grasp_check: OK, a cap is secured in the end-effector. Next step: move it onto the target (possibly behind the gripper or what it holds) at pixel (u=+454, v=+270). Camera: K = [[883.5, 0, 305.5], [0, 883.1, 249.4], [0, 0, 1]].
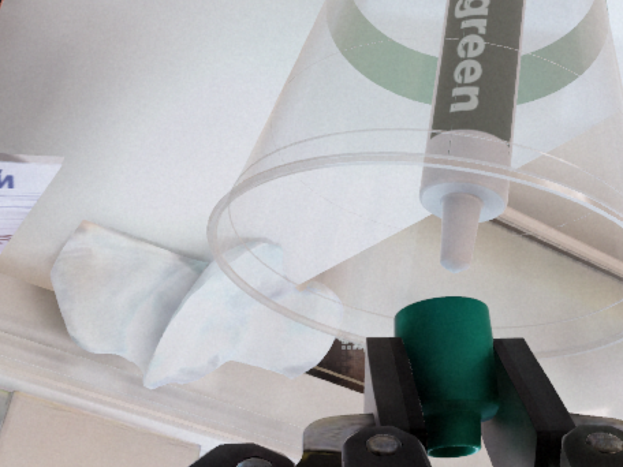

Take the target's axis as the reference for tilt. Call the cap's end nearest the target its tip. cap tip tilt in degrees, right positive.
-11

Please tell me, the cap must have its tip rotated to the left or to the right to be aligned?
To the right.

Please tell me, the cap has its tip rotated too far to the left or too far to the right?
Too far to the left.

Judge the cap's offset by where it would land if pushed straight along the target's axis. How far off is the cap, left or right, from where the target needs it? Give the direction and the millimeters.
1.6 mm left
